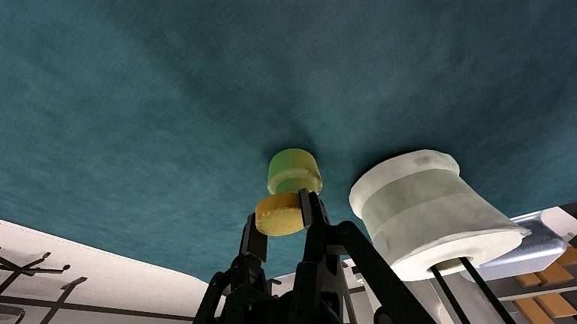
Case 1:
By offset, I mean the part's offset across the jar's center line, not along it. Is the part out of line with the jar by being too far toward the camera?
Yes
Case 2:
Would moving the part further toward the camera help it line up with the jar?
No
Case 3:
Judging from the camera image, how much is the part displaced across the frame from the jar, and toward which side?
14 mm toward the left
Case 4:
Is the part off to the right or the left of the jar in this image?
The left
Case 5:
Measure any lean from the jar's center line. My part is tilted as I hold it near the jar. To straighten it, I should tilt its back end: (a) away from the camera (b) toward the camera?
b
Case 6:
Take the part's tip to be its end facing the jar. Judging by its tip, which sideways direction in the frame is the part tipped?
Left
